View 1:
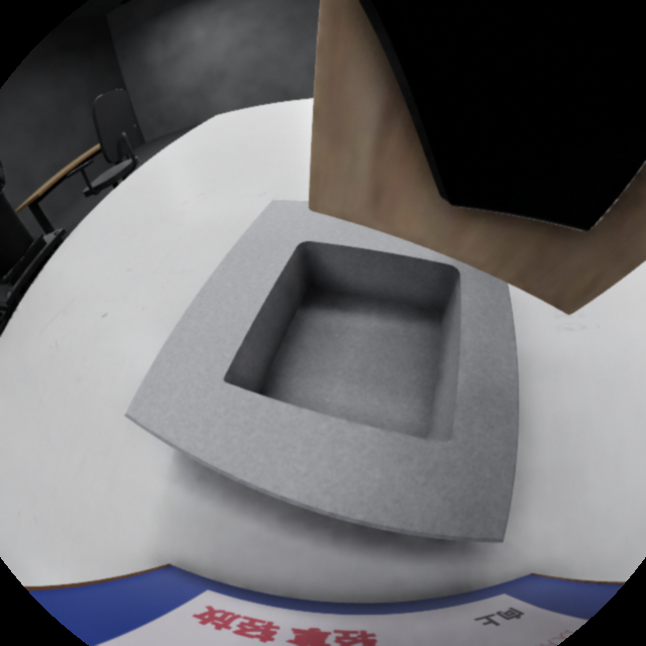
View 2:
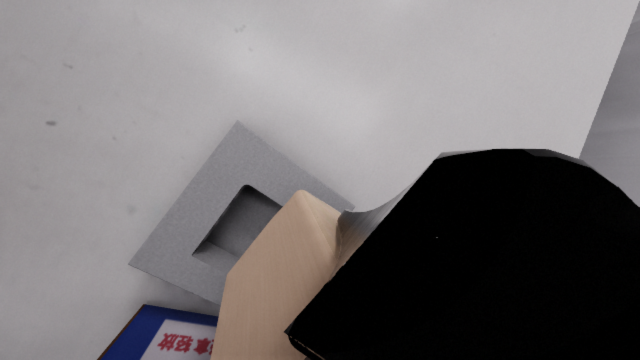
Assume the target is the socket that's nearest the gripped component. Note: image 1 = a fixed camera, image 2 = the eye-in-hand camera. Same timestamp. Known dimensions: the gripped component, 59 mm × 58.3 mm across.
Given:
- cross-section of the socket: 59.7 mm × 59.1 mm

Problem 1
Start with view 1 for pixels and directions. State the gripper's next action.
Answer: Tilt the gripped component's tail end 12 degrees to the left and 9 degrees away from the viewer, pivoting on its leading end. Move the gripped component 20.8 mm to the left and 22.2 mm toward the viewer. Then slide it straight in.
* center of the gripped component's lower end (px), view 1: (460, 178)
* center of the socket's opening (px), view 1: (359, 315)
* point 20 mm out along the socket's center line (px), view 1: (360, 262)
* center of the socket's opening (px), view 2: (256, 240)
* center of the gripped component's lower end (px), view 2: (306, 252)
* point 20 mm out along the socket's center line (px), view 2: (253, 253)
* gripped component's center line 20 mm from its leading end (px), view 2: (316, 282)
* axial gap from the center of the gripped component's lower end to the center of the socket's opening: 35.2 mm
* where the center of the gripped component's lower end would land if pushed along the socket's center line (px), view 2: (298, 229)
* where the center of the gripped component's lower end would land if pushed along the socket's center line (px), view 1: (436, 277)

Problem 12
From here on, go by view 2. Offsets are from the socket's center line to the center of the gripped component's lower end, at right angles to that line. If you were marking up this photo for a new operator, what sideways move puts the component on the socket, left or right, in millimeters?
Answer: Left, 30.0 mm
